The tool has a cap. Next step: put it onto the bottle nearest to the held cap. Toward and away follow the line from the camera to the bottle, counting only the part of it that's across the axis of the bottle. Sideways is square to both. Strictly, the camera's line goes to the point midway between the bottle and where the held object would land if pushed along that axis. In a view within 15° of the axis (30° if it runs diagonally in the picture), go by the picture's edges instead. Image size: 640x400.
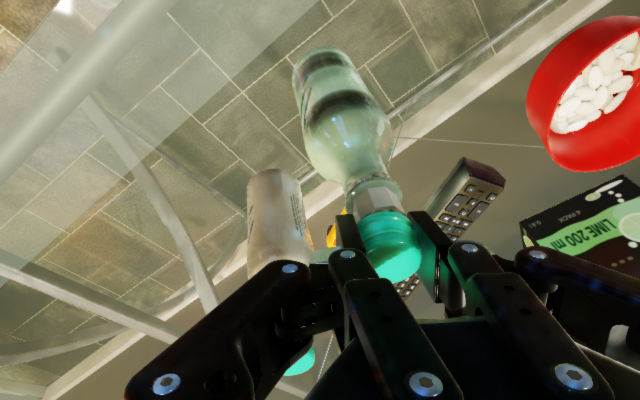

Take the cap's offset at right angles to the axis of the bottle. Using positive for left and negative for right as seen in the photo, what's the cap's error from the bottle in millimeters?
+2 mm
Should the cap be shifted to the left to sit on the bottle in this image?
No
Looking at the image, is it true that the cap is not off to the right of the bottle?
Yes
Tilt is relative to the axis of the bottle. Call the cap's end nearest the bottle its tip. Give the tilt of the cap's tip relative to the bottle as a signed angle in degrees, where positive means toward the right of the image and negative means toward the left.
+6°
